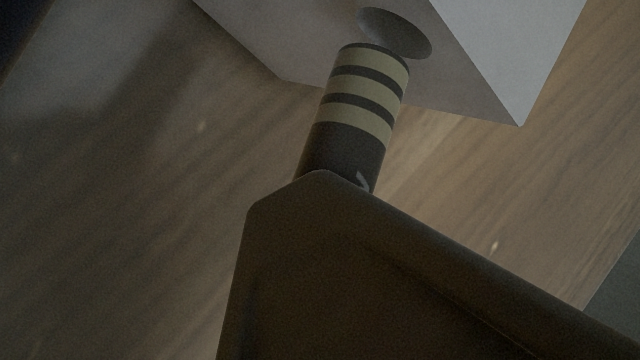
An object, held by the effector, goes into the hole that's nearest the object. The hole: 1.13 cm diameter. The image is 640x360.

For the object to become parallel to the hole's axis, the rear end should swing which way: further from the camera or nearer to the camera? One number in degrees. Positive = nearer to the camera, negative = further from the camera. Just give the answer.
-9
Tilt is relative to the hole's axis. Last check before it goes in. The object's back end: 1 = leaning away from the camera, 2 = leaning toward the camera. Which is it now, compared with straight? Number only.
2
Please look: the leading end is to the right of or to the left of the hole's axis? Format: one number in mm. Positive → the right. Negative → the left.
-0.5
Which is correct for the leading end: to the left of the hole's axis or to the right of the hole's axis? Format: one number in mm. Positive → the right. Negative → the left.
-0.5
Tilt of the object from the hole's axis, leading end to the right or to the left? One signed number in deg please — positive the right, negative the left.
-10
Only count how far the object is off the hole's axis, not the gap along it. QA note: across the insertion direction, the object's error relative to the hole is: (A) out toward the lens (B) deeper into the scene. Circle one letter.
B
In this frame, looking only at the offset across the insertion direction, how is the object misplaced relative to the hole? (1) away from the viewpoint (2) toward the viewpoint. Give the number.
1
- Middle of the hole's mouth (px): (393, 34)
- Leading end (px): (375, 57)
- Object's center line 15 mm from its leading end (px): (342, 155)
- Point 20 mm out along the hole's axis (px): (320, 164)
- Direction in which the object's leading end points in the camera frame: [0.31, -0.90, 0.30]
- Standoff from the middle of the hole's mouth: 3.0 mm
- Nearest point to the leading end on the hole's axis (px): (382, 53)
